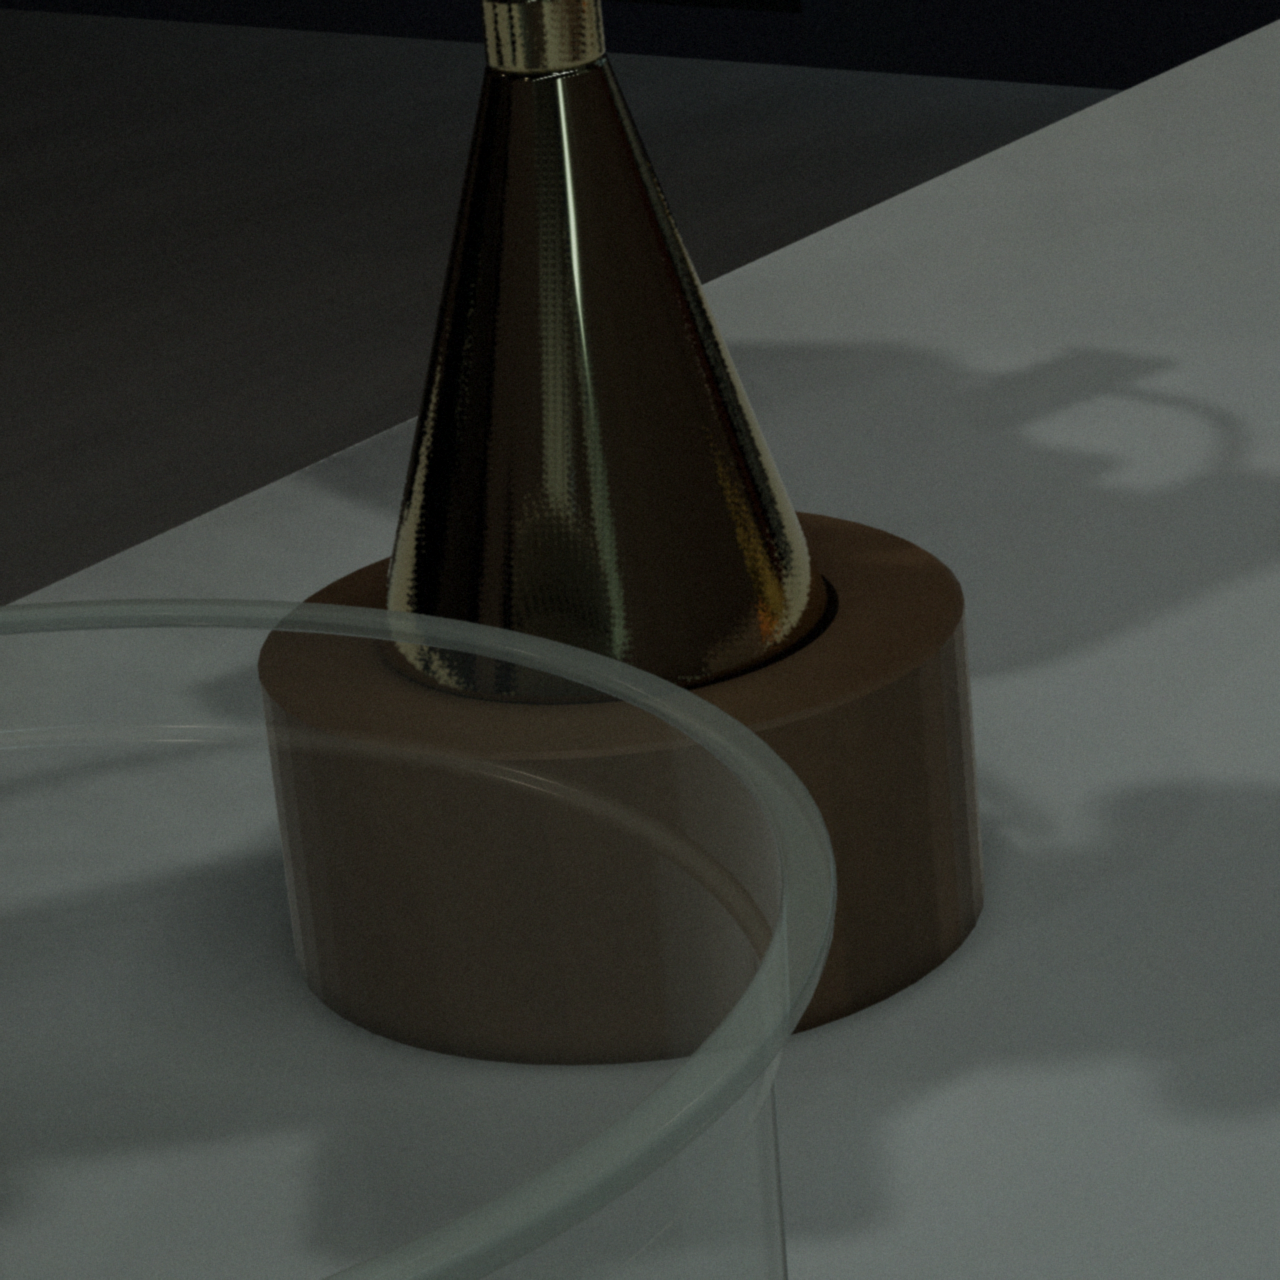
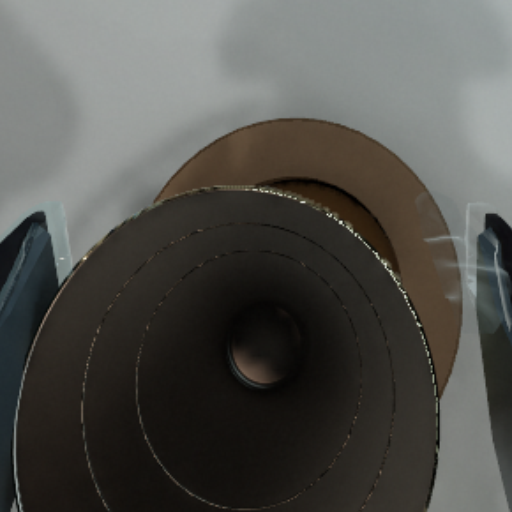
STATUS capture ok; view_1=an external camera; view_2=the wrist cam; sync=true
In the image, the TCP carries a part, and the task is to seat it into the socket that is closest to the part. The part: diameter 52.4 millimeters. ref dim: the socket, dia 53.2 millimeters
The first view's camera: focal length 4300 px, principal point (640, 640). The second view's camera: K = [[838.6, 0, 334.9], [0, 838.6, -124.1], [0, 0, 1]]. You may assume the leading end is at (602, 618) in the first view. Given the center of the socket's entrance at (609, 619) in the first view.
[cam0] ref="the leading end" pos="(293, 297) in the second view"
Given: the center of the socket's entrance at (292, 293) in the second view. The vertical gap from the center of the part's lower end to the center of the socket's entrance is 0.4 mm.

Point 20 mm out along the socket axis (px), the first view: (592, 455)
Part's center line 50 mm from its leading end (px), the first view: (560, 200)
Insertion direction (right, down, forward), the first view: [0.09, 0.93, 0.35]
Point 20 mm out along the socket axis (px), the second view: (286, 302)
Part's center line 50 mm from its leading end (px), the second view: (278, 323)
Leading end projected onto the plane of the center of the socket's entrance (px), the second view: (293, 297)
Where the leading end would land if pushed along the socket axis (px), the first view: (602, 621)
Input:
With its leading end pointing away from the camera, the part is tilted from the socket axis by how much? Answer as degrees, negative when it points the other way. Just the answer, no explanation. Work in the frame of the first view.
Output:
1
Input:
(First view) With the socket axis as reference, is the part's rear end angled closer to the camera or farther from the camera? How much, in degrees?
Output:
Closer, 1°
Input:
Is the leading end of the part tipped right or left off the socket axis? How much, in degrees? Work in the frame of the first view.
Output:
0°
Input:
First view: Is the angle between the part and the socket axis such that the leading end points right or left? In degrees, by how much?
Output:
0°
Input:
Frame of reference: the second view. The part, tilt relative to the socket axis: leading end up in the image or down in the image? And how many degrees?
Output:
0°
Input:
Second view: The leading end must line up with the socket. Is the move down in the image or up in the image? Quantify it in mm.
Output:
Up, 0.8 mm
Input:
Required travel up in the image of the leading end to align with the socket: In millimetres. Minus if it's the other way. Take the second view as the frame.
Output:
0.8
